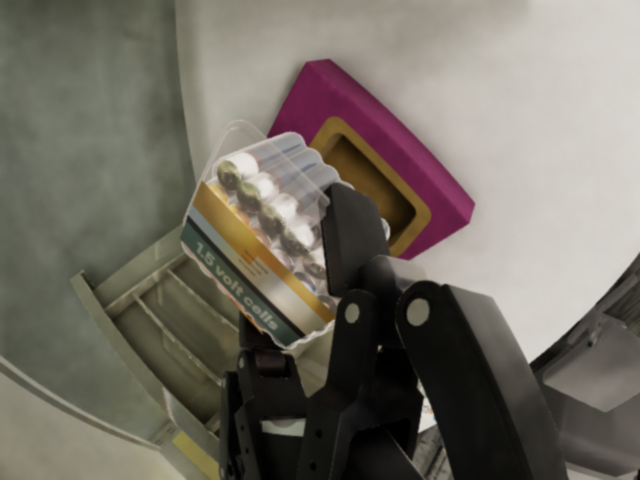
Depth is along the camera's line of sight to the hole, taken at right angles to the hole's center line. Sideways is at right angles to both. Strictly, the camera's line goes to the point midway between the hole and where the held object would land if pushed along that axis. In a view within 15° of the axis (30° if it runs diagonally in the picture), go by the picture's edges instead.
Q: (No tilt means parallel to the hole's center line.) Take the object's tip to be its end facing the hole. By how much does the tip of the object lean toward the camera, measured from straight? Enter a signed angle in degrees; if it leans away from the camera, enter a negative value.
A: -11°

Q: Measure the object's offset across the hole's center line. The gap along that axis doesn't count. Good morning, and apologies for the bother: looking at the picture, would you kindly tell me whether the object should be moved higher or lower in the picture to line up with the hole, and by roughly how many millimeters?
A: Lower, by 8 mm

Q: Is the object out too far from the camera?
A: No

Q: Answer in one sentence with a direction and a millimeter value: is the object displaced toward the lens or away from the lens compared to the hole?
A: It is displaced 16 mm toward the lens.
